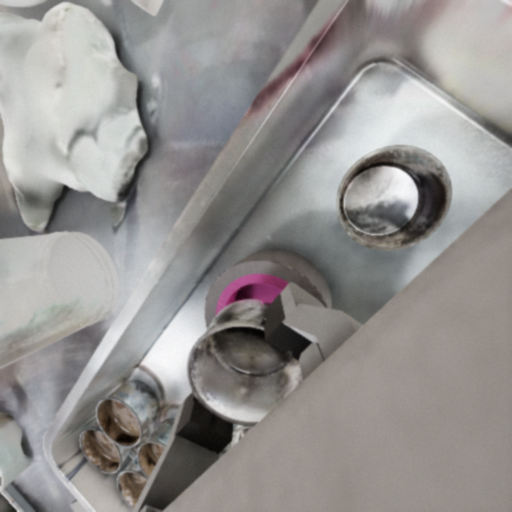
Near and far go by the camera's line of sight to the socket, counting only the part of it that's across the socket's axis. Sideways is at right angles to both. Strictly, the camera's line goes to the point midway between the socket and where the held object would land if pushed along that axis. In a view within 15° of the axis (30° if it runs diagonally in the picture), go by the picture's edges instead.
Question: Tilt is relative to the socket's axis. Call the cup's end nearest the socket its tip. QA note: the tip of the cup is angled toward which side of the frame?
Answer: Left
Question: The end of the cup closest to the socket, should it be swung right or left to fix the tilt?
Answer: It should be swung right.
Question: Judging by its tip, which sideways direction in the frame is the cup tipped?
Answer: Left
